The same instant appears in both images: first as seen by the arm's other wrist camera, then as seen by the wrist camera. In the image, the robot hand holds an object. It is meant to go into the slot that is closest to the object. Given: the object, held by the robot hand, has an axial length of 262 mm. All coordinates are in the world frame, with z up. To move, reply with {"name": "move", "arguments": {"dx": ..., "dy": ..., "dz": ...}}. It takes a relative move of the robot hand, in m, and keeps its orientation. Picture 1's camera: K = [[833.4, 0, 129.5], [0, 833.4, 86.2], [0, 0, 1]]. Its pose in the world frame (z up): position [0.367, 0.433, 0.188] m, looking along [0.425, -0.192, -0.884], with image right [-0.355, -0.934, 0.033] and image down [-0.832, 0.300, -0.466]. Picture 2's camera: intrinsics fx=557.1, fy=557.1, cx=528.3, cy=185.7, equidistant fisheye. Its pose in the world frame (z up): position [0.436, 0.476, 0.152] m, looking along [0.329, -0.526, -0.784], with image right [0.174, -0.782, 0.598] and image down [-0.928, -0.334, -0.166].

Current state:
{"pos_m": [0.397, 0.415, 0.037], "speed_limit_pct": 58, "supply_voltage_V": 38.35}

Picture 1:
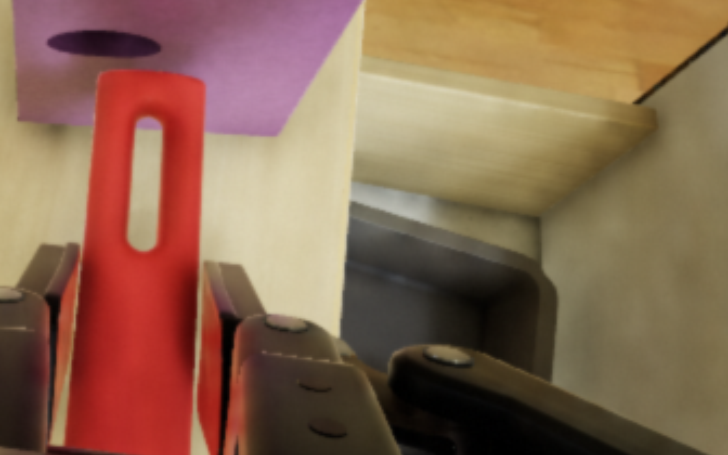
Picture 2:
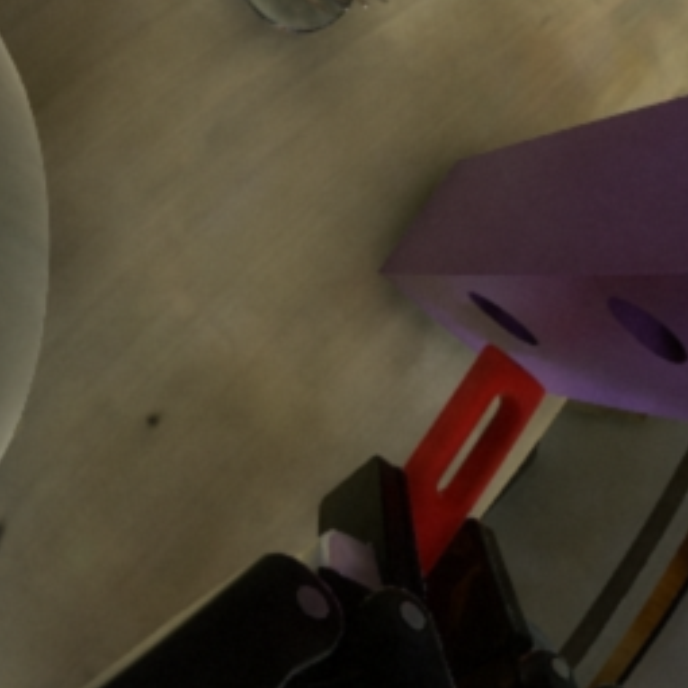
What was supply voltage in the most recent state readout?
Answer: 38.35 V
